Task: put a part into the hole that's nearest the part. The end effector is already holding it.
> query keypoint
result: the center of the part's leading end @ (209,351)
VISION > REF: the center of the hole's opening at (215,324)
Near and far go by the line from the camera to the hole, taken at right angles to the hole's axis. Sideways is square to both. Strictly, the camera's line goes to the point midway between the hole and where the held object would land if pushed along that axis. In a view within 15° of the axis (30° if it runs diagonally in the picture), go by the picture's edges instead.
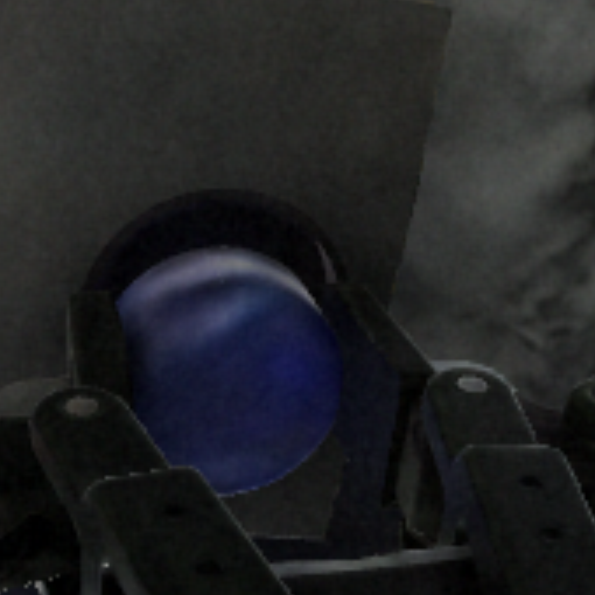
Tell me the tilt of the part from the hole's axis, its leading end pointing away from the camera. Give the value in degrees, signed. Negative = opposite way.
-4.0
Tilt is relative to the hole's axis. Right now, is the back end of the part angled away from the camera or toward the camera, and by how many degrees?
Away from the camera, 4.0 degrees
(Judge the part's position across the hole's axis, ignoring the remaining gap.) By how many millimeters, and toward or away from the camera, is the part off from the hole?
3.1 mm away from the camera.
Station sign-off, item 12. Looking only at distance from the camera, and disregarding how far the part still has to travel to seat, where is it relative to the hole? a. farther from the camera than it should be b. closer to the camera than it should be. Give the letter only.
a
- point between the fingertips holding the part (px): (211,337)
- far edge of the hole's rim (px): (250,429)
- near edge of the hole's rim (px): (175,206)
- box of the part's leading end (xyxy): [97, 246, 318, 445]
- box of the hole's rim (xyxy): [86, 199, 339, 436]
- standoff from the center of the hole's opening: 3.0 mm
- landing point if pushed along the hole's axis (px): (207,344)
